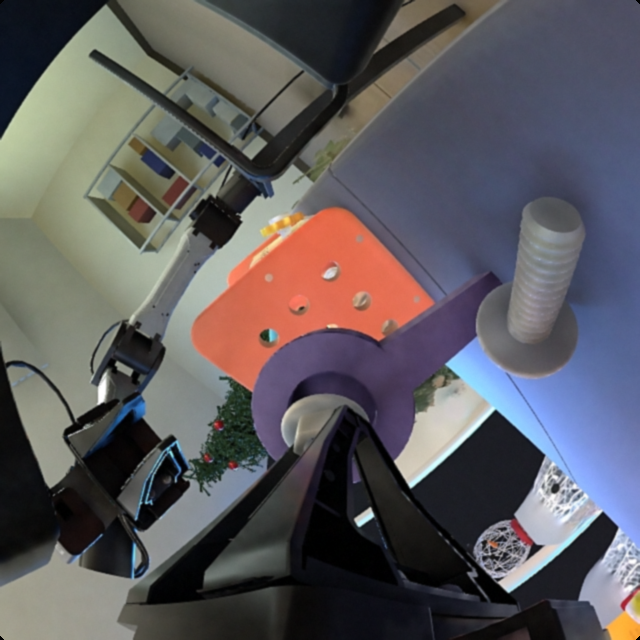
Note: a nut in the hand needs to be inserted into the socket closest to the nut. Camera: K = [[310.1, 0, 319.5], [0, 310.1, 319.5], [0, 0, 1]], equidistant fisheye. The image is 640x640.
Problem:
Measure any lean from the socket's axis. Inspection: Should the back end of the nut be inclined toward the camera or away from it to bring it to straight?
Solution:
The back end should be inclined 18° toward the camera.
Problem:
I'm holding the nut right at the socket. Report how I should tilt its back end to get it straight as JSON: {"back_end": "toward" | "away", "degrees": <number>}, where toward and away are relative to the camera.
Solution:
{"back_end": "toward", "degrees": 18}
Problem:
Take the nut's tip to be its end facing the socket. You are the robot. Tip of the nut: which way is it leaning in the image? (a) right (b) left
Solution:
b
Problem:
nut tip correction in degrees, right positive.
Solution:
10
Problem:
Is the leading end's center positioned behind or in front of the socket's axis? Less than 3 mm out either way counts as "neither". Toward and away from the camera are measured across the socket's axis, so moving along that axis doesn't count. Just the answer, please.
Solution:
neither
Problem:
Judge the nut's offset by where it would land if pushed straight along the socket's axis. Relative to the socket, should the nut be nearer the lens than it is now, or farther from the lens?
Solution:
Nearer
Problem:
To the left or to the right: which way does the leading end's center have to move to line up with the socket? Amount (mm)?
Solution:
1 mm right
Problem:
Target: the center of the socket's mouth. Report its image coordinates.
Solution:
(331, 415)
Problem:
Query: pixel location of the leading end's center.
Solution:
(325, 427)
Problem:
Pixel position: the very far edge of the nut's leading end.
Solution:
(314, 456)
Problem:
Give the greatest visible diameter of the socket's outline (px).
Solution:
90
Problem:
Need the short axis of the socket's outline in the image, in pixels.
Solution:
83
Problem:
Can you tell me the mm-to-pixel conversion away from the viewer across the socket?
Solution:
2.3
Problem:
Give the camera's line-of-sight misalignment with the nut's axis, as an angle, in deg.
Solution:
42
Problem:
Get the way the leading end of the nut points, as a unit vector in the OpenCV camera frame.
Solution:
[0.03, -0.37, 0.93]
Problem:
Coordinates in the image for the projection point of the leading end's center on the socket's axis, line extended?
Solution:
(328, 423)
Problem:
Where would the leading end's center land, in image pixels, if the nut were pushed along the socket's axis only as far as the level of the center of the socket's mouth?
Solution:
(328, 419)
